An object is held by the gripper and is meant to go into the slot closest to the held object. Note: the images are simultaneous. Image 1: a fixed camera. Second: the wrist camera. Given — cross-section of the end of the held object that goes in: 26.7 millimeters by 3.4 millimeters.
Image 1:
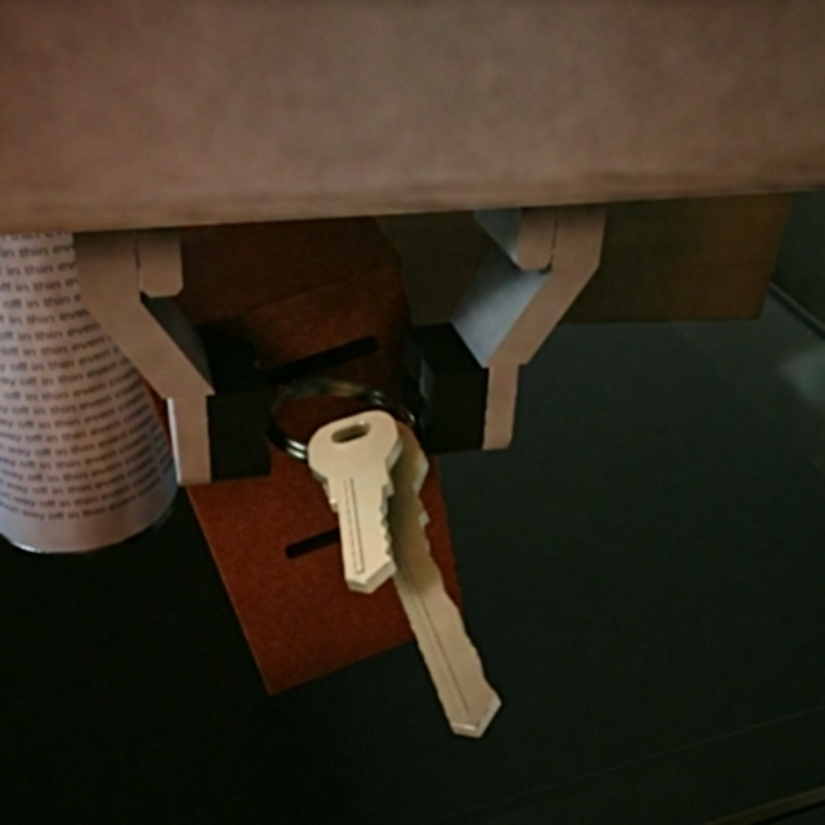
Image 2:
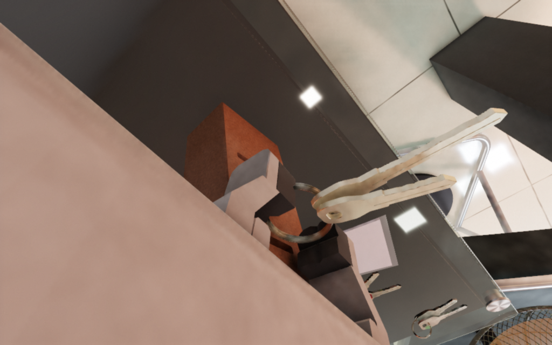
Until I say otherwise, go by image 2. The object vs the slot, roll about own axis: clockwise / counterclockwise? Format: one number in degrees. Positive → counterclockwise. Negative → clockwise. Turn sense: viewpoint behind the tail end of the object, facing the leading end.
-22

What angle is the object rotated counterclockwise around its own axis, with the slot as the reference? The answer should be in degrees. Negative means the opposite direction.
-22

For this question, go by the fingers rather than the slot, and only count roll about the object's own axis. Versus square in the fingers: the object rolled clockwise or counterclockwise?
Clockwise

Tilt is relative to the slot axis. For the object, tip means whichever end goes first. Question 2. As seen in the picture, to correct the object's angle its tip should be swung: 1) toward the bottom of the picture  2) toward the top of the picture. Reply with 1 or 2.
1

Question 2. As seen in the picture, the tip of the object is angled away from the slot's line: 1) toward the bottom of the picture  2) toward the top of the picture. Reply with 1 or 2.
2
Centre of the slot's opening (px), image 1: (305, 367)
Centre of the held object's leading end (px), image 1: (329, 384)
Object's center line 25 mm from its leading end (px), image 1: (354, 461)
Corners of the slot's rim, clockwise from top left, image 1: (228, 383), (376, 333), (380, 351), (234, 400)
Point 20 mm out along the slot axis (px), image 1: (338, 434)
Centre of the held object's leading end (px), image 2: (268, 227)
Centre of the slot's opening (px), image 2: (271, 240)
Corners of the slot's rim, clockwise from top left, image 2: (245, 223), (291, 246), (293, 254), (246, 232)
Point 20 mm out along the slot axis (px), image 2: (311, 213)
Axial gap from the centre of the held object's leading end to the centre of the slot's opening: 2.3 mm
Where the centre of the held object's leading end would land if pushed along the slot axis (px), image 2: (264, 230)
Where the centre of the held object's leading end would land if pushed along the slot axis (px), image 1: (325, 377)
